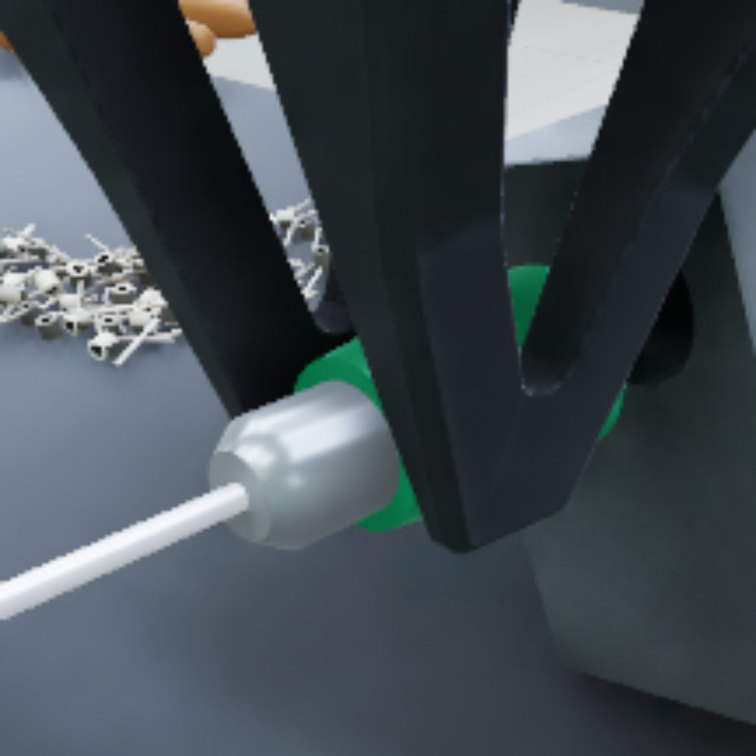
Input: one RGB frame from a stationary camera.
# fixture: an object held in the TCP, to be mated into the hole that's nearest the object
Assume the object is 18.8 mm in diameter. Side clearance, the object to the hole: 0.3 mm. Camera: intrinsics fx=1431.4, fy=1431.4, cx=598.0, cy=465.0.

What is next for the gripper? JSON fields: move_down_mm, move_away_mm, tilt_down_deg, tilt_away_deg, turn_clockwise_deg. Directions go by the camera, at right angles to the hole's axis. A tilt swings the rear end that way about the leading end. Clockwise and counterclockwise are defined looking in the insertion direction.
{"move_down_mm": -2.3, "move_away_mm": -1.3, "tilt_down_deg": 2, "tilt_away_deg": 7, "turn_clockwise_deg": 0}
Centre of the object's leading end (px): (559, 354)
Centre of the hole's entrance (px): (622, 298)
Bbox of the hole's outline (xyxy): [556, 204, 694, 387]
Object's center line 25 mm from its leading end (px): (369, 438)
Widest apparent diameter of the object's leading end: 192 px
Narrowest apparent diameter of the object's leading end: 132 px
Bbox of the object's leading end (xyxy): [490, 260, 633, 444]
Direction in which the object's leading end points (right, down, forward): [0.64, -0.35, 0.68]
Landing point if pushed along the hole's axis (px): (624, 322)
